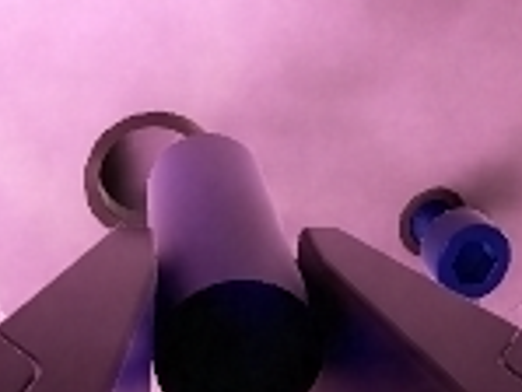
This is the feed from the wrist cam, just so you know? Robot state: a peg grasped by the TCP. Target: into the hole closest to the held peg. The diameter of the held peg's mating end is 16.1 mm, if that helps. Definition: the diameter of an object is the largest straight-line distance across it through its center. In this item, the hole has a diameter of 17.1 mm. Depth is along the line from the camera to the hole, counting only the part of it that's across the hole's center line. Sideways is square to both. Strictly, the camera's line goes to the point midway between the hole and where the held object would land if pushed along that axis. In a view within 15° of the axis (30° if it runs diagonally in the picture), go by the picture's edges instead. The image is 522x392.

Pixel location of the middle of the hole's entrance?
[152, 179]
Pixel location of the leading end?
[205, 187]
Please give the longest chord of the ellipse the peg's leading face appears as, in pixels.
116
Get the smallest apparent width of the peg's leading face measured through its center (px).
108
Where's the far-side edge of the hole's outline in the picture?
[170, 225]
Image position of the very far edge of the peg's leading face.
[224, 237]
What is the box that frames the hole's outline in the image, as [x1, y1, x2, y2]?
[99, 127, 205, 228]
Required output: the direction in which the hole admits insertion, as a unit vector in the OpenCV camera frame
[-0.04, -0.15, 0.99]
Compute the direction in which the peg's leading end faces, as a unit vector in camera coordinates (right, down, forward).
[0.04, -0.16, 0.99]
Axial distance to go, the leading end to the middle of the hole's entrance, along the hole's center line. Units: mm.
21 mm
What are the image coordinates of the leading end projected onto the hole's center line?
[166, 225]
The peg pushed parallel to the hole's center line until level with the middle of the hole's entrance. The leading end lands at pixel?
[186, 145]
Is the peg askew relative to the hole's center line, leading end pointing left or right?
Right
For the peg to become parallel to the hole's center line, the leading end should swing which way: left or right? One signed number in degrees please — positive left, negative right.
4
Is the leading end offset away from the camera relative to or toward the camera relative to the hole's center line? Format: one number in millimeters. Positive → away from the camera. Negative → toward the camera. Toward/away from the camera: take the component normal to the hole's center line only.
-3
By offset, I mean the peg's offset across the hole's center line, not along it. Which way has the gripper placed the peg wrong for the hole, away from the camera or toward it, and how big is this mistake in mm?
Toward the camera, 3 mm.
